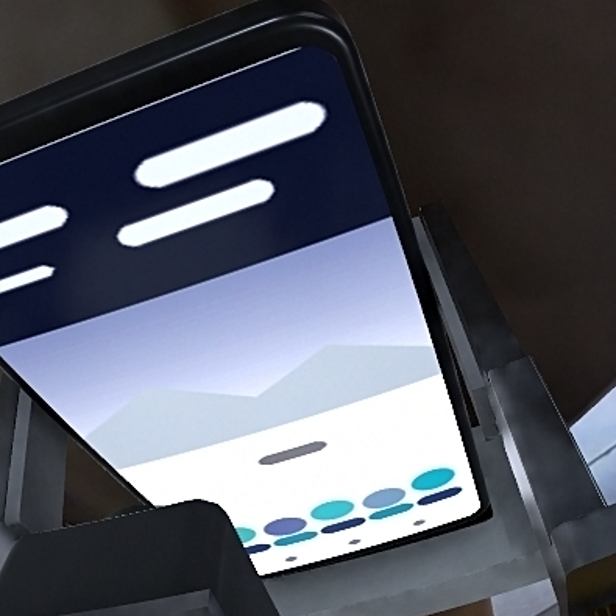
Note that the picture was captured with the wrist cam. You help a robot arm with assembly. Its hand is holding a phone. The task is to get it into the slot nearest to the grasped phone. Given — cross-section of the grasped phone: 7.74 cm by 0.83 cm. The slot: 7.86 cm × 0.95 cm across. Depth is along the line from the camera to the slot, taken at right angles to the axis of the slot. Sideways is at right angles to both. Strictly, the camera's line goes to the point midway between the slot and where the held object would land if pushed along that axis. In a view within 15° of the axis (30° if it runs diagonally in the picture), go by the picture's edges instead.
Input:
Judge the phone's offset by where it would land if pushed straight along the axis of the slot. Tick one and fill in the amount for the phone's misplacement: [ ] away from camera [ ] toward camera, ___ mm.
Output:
Toward camera, 1.6 mm

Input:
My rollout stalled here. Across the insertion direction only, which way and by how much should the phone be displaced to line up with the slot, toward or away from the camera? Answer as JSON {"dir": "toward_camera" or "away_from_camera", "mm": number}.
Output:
{"dir": "away_from_camera", "mm": 1.6}

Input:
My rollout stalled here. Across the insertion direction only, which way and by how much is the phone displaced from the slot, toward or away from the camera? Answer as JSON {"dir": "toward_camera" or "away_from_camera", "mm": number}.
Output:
{"dir": "toward_camera", "mm": 1.6}

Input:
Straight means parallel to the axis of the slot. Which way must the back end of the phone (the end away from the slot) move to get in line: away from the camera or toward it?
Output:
Away from the camera

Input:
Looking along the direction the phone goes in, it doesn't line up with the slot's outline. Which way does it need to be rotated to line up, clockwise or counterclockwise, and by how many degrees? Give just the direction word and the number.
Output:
clockwise 1.5

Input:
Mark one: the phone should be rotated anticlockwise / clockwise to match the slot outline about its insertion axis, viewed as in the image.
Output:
clockwise
